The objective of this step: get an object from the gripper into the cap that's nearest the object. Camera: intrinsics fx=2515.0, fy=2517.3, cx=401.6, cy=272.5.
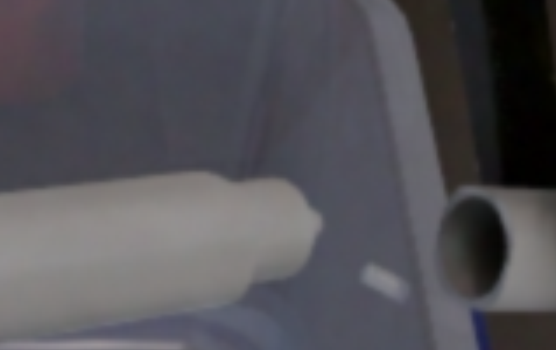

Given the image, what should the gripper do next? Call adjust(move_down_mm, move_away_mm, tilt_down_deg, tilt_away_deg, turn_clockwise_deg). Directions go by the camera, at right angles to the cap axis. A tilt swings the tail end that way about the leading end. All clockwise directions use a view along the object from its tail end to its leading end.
adjust(2.3, -4.5, -7, 12, 0)
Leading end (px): x=318, y=222
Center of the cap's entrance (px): x=473, y=248
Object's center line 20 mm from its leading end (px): x=180, y=241
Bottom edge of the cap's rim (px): x=472, y=300
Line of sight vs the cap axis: 51°
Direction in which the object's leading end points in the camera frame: [0.65, -0.11, 0.75]
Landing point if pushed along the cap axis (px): x=447, y=225
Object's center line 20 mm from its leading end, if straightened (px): x=154, y=217
